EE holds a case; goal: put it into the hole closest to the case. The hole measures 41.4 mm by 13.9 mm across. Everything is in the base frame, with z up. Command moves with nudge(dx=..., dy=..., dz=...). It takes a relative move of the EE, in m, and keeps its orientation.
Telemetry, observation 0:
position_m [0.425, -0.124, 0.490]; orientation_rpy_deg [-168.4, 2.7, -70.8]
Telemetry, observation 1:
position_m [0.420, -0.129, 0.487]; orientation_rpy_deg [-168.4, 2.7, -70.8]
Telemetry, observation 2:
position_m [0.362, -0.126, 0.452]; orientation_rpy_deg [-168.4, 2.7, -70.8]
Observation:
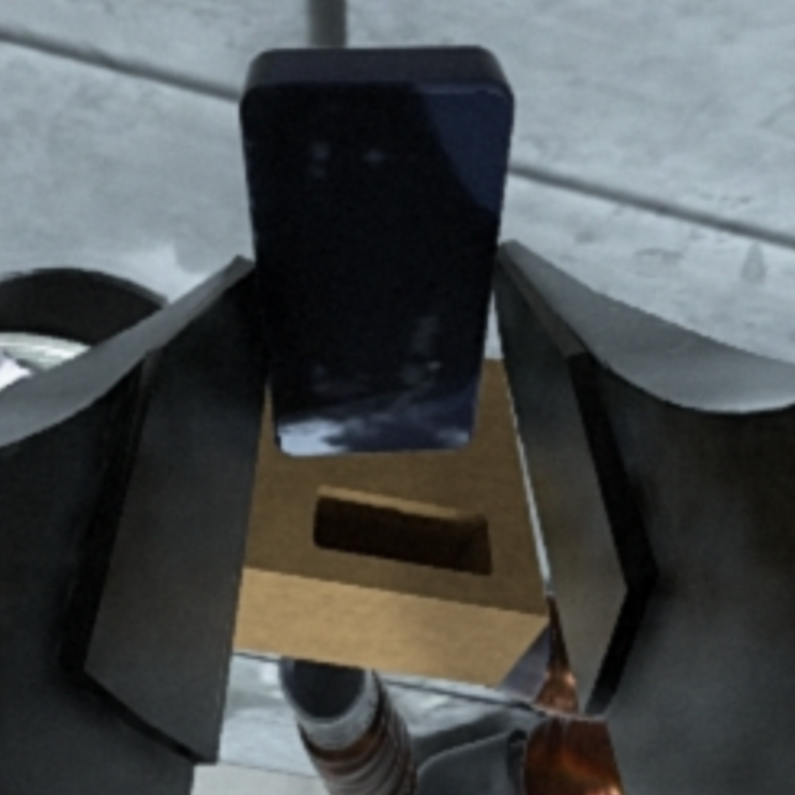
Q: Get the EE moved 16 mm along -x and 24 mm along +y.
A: nudge(dx=-0.016, dy=0.024, dz=0.000)

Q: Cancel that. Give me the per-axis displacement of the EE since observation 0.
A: [-0.063, -0.002, -0.038]
